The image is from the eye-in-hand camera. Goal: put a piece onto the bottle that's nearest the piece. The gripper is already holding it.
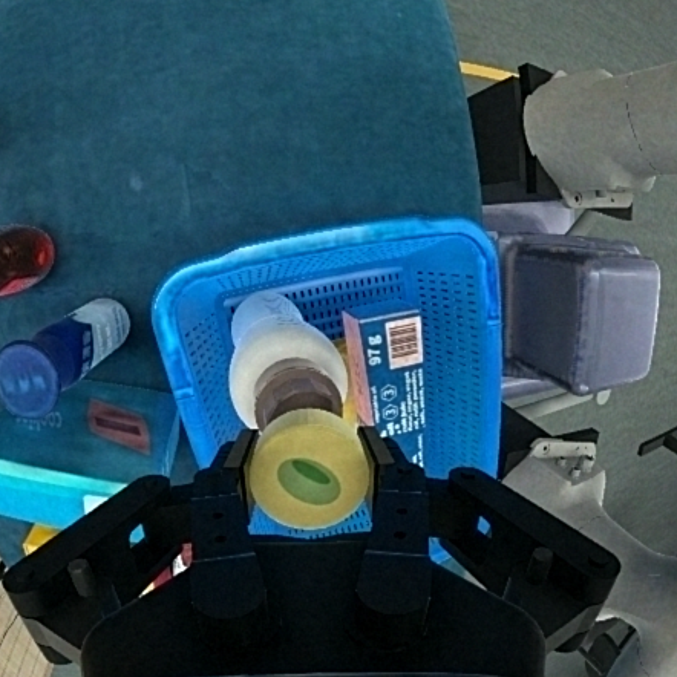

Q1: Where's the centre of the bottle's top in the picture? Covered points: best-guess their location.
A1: (305, 425)
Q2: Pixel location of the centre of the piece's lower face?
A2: (308, 458)
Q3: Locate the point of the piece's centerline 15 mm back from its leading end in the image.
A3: (309, 478)
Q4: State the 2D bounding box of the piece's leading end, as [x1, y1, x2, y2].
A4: [254, 407, 362, 504]
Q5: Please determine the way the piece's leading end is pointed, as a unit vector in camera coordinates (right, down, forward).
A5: [-0.01, -0.28, 0.96]
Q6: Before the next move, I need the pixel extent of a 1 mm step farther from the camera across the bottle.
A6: 2.0
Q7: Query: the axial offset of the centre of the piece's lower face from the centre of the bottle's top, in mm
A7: 27.3 mm
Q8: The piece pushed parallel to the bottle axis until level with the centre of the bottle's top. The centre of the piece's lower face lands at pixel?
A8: (297, 426)
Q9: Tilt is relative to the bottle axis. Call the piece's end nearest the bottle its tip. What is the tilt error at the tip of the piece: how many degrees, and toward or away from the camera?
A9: 7.8° away from the camera
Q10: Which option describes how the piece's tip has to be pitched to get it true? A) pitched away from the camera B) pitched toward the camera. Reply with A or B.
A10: B
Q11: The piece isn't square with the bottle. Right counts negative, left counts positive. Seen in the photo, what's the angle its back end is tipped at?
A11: 7.6°
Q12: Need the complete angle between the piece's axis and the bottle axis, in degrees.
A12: 10.9 degrees
